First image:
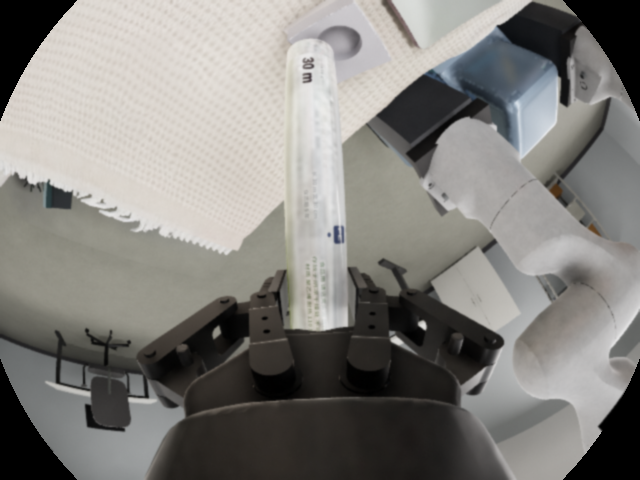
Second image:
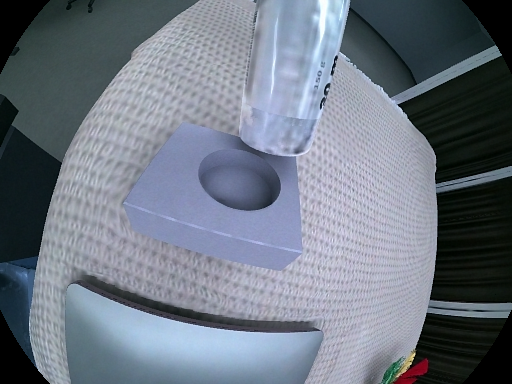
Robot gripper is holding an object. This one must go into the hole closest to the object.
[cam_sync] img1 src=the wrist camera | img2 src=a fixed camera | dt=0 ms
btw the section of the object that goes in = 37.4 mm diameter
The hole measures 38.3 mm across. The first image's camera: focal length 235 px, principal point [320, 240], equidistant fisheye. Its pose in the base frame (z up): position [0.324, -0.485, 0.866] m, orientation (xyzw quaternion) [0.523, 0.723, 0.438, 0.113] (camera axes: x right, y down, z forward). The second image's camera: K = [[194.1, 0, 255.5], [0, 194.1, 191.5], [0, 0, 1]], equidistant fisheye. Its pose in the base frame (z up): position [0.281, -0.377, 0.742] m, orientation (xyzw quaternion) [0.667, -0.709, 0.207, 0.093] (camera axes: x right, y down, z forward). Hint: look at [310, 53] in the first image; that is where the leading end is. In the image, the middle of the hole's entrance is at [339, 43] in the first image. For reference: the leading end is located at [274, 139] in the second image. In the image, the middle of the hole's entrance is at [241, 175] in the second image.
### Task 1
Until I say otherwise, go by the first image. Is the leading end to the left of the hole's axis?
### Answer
yes
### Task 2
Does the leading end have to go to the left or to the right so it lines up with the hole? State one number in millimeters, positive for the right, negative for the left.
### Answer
24.5
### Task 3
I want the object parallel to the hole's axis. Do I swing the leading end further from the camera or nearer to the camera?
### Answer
further
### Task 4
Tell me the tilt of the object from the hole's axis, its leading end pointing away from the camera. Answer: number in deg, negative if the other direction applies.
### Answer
-12
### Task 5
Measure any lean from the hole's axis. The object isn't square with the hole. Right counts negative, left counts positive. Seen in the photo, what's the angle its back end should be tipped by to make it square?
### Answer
-2°
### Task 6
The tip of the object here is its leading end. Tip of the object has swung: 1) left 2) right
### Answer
2
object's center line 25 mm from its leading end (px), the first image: [310, 74]
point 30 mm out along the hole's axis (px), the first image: [343, 62]
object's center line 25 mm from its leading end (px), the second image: [285, 92]
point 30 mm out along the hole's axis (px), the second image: [261, 116]
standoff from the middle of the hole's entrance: 10.5 mm
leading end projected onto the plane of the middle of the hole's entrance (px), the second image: [268, 155]
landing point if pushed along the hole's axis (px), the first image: [309, 47]
